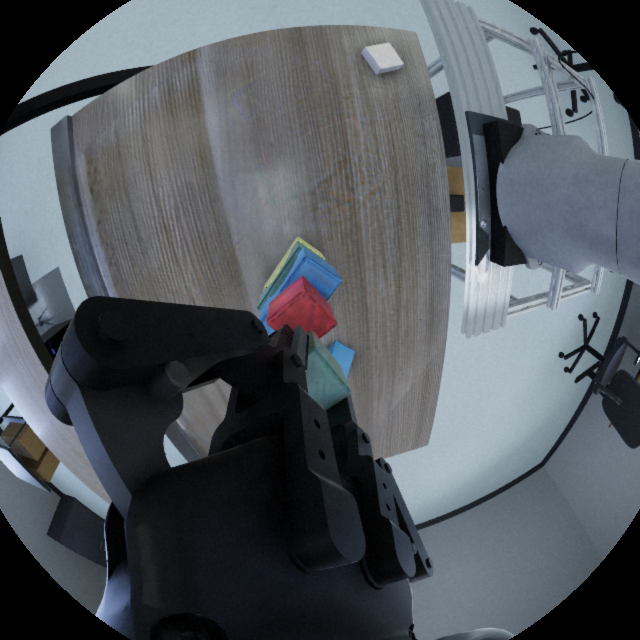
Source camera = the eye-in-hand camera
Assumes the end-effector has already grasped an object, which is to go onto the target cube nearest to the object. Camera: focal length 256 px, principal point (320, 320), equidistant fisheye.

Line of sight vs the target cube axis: 27 degrees

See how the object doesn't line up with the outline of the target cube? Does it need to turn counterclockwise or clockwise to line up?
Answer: counterclockwise

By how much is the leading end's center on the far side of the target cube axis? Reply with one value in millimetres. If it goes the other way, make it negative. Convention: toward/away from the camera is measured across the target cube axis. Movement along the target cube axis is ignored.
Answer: 18
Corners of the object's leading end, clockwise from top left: (266, 360), (311, 328), (342, 367), (299, 396)
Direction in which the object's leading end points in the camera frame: [-0.10, -0.26, 0.96]
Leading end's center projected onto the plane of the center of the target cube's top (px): (303, 351)
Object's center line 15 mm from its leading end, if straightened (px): (307, 381)
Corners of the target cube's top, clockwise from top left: (265, 323), (305, 289), (338, 325), (299, 355)
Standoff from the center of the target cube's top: 13 mm
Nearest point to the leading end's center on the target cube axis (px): (303, 335)
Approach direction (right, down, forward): [-0.12, -0.44, 0.89]
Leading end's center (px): (305, 364)

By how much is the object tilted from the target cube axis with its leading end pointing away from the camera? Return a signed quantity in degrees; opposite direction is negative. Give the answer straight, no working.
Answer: 11

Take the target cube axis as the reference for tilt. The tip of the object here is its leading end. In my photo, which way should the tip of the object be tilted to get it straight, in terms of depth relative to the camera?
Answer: Toward the camera
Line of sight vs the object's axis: 25 degrees
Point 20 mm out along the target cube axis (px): (304, 343)
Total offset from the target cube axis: 18 mm
